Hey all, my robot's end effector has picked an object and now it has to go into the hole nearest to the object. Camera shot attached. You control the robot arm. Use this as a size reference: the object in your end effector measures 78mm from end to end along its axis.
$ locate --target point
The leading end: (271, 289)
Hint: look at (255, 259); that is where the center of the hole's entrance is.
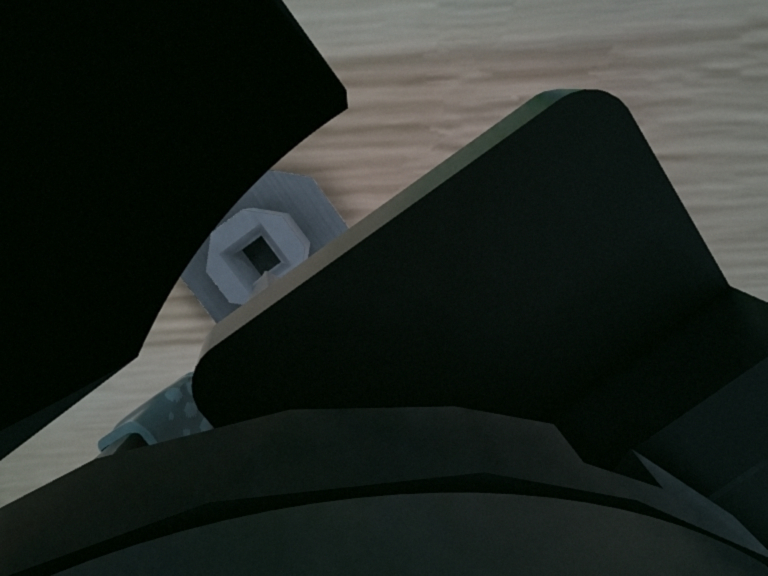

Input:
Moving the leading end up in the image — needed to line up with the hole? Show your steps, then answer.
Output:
Leading end at (271, 289), hole at (255, 259)
Gap along the axis ≈ 25.7 mm
Pushed straight in, it lands at (282, 276)
Its miss has a component of 17.4 px down in the image
Scale that way ≈ 3.93 px/mm
Offset = 17.4 / 3.93 = 4.4 mm
Answer: Yes
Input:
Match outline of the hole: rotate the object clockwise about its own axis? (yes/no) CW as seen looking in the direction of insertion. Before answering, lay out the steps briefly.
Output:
Across its leading end, its midline runs from (257, 281) to (285, 297)
Matched to the hole, that would run from (261, 277) to (281, 301)
So it's rolled about 22° counterclockwise
Answer: Yes
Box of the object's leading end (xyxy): [248, 268, 293, 310]
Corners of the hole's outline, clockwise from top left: (222, 254), (260, 226), (289, 264), (251, 292)
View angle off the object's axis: 21°
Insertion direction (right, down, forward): [-0.04, -0.12, 0.99]
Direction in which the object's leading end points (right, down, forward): [-0.19, -0.35, 0.92]
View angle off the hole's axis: 9°
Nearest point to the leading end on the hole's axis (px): (240, 269)
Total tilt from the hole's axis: 16°
